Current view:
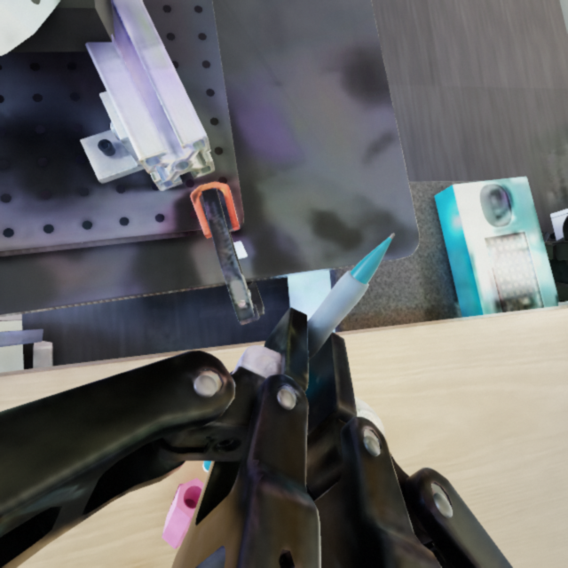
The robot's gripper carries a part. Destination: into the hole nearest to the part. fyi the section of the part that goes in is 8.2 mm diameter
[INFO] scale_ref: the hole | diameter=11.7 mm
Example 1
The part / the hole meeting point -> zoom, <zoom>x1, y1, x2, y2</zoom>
<zoom>150, 450, 250, 550</zoom>
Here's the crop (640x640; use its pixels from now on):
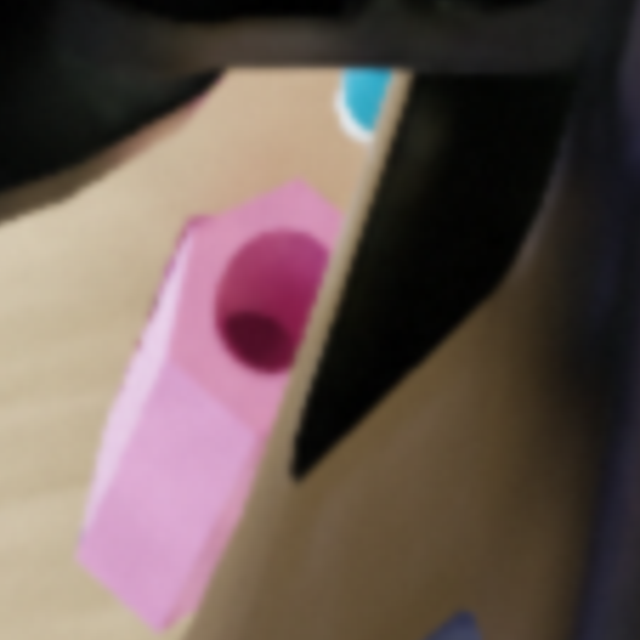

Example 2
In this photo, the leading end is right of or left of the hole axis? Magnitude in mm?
Left, 0.1 mm

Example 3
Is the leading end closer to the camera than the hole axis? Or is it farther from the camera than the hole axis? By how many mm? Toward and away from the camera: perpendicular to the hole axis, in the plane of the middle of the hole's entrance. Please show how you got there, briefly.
Leading end at (371, 105), hole at (278, 299)
Gap along the axis ≈ 34.1 mm
Pushed straight in, it lands at (269, 316)
Its miss has a component of 19.8 px closer to the camera
Scale that way ≈ 12.7 px/mm
Offset = 19.8 / 12.7 = 1.6 mm
=> Closer, 1.6 mm

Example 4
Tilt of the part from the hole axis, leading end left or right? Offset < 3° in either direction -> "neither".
Left

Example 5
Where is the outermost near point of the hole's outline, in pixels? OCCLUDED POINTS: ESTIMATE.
(245, 367)

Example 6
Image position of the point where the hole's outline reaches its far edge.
(309, 234)

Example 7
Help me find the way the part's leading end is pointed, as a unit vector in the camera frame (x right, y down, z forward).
[-0.50, 0.76, 0.42]
